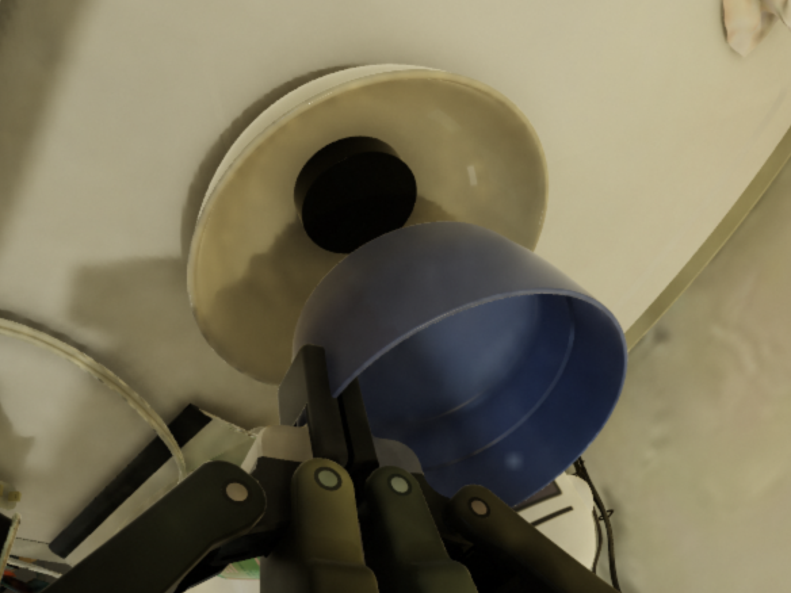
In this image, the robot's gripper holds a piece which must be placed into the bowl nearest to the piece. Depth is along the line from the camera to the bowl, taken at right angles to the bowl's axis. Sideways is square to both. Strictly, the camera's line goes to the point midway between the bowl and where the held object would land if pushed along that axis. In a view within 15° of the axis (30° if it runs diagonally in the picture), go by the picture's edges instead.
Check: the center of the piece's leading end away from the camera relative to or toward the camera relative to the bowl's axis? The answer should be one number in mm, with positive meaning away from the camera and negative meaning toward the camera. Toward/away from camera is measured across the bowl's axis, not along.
23.8
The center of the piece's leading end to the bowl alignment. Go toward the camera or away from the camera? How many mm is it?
Toward, 23.8 mm
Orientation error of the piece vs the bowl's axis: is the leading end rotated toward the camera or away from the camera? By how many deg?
Away, 12°
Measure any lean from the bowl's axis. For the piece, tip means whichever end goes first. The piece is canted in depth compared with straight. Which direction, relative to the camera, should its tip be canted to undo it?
Toward the camera
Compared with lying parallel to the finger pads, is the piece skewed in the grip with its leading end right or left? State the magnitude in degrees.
Left, 3°
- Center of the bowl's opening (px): (387, 262)
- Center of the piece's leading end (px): (421, 335)
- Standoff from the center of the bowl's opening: 17.6 mm
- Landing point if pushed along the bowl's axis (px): (402, 302)
